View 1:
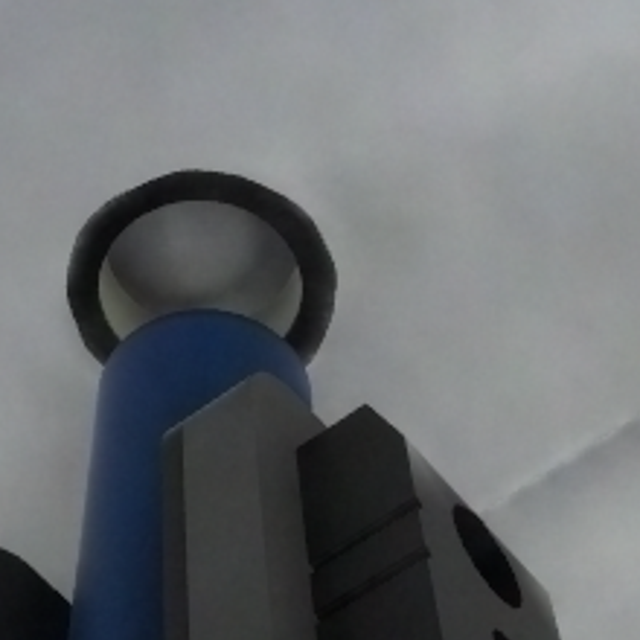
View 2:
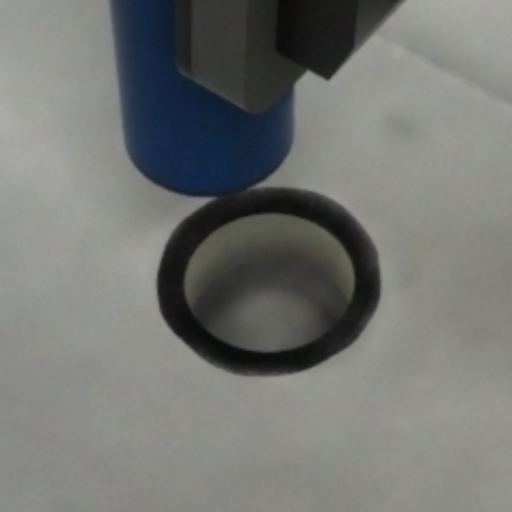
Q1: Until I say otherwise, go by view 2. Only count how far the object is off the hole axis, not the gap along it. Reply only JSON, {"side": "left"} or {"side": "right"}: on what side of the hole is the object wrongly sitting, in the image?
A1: {"side": "left"}
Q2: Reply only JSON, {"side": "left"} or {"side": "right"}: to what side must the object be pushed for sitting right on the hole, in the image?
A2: {"side": "right"}
